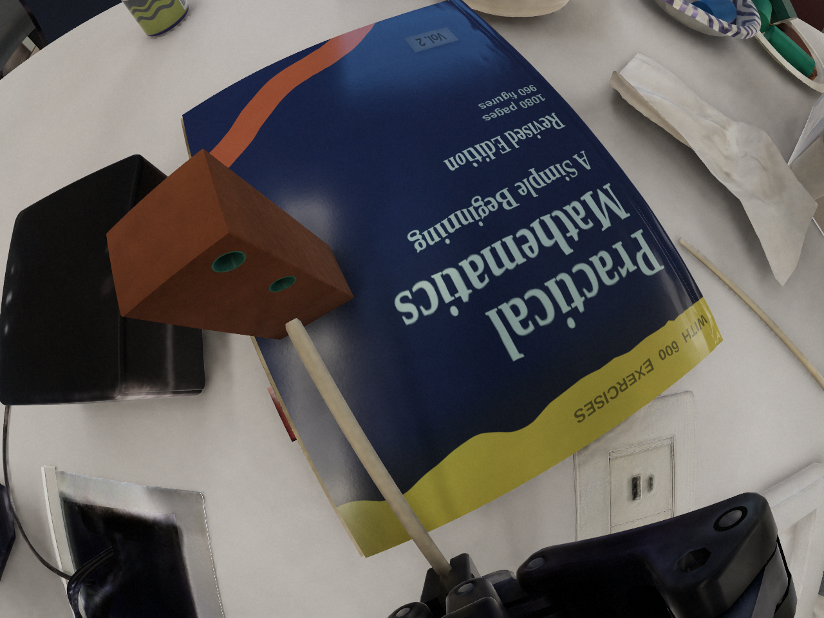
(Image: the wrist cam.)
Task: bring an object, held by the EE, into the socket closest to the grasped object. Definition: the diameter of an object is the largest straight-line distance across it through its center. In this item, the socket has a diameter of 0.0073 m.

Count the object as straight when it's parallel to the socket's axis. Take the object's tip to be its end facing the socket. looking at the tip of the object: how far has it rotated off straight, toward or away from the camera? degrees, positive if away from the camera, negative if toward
-17°

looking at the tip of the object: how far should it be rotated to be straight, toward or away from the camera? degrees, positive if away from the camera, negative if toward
+17°

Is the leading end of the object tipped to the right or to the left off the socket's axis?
Left

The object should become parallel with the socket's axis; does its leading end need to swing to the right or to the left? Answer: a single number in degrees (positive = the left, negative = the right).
-4

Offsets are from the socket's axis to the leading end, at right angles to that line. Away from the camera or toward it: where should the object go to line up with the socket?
Away from it
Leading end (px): [290, 320]
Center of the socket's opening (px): [282, 284]
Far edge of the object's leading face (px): [290, 321]
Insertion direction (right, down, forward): [-0.46, -0.87, 0.20]
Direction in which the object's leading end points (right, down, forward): [-0.45, -0.89, -0.11]
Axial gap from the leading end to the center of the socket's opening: 12.3 mm
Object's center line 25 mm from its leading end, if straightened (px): [332, 410]
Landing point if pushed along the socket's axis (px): [273, 280]
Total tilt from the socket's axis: 17 deg
